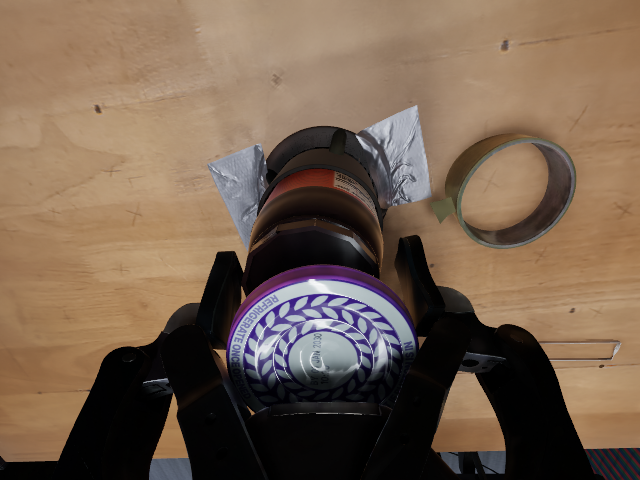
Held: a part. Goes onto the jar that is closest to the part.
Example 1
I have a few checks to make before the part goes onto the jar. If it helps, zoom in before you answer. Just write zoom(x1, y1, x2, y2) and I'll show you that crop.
zoom(110, 130, 440, 460)
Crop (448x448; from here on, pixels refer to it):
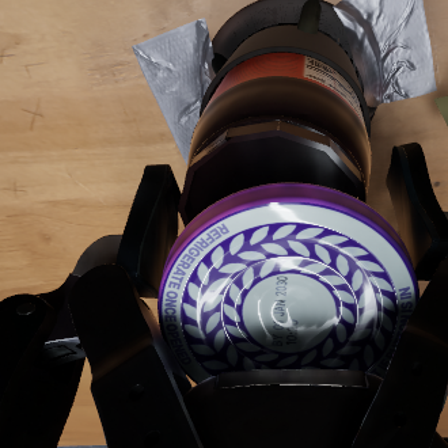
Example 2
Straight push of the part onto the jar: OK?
Not yet. Swing the part's rear end 3° left and 8° away from the camera, pivoting on its leading end. Shift the part 7.1 mm left and 5.8 mm toward the camera. Then slide it straight on.
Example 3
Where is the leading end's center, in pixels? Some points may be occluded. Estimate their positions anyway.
(288, 297)
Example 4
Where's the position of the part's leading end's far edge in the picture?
(279, 393)
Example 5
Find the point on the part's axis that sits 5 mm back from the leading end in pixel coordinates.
(289, 310)
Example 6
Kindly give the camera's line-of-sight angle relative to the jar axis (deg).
36°
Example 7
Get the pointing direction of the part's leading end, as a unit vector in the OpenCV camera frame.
[-0.01, -0.32, 0.95]
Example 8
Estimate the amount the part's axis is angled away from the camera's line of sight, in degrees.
38°
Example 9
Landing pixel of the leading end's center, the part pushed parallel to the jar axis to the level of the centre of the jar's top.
(292, 233)
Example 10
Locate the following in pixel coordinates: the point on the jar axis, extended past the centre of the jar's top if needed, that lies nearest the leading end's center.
(263, 278)
